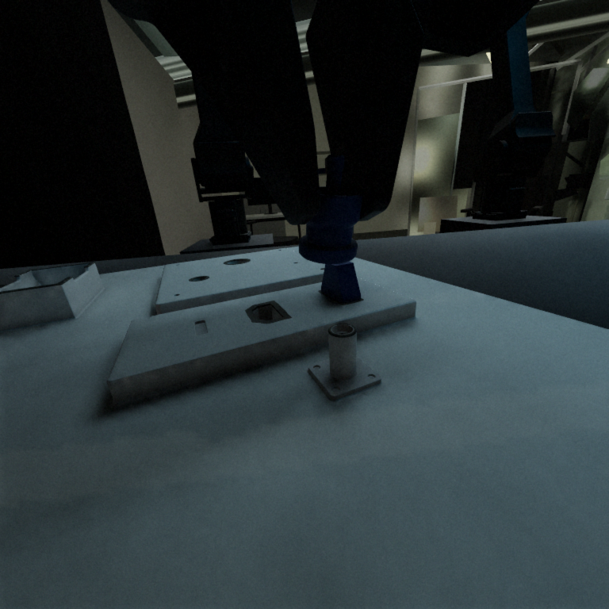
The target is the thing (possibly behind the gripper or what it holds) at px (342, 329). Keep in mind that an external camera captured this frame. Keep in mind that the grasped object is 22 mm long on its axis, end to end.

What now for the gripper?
Swing the grasped object's back end 7 deg left and 9 deg away from the camera, pivoting on its bottom. Move the grasped object 3 mm right and 3 mm away from the camera. Then push it straight on.
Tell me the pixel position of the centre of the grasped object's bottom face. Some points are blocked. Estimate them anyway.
[327, 253]
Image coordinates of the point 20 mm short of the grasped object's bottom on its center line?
[335, 165]
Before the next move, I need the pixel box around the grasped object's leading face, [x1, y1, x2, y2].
[298, 244, 356, 264]
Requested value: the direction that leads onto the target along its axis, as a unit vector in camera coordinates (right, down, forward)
[0.07, 0.93, 0.37]
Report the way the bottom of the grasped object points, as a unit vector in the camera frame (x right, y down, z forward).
[-0.04, 0.85, 0.52]
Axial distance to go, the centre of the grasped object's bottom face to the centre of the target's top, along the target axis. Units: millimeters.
23 mm
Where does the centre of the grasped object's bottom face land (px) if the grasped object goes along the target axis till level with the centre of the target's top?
[330, 334]
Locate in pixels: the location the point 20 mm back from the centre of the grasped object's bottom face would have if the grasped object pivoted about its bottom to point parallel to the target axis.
[324, 165]
